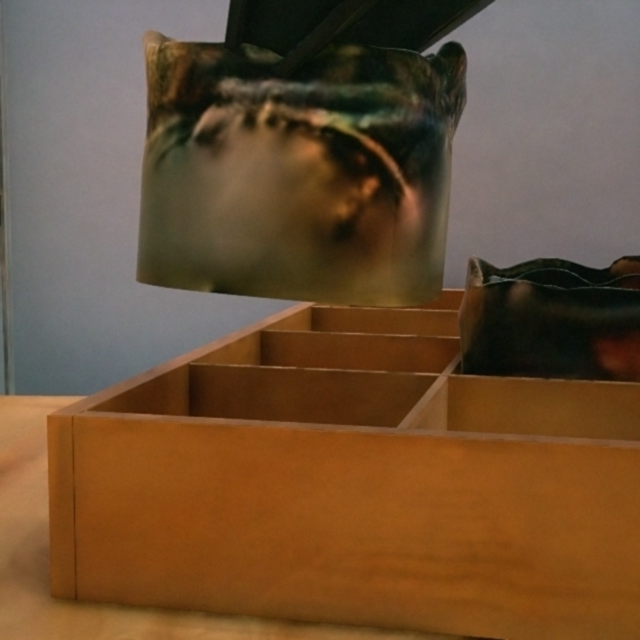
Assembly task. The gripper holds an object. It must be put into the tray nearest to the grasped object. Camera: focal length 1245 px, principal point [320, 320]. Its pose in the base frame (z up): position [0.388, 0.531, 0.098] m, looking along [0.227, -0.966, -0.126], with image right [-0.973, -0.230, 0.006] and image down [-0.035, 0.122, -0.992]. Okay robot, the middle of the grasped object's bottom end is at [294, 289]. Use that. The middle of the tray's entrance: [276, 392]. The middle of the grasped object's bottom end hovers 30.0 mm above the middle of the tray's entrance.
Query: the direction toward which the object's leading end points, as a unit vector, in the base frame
[0.06, 0.03, -1.00]
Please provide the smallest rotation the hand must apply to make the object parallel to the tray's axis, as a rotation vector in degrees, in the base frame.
[-2, 3, 0]
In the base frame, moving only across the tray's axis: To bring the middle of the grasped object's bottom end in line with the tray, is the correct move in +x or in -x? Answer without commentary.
+x
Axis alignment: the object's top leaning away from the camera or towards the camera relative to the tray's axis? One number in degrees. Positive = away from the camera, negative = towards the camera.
1
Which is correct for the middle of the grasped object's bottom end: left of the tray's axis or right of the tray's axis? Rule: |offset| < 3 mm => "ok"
Right
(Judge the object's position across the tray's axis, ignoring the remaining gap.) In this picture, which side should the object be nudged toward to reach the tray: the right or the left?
It should be nudged toward the left.
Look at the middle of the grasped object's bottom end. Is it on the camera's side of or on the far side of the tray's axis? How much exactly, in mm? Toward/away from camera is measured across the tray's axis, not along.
Camera's side, 7.2 mm
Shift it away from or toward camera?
Away
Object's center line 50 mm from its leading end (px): [306, 103]
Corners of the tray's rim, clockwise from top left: [82, 413], [187, 363], [440, 375], [394, 430]
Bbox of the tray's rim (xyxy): [82, 363, 440, 430]
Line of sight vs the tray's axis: 79°
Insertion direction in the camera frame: [-0.01, 0.99, 0.13]
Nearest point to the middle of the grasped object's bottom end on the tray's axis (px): [276, 286]
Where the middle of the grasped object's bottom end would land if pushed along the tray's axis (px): [293, 397]
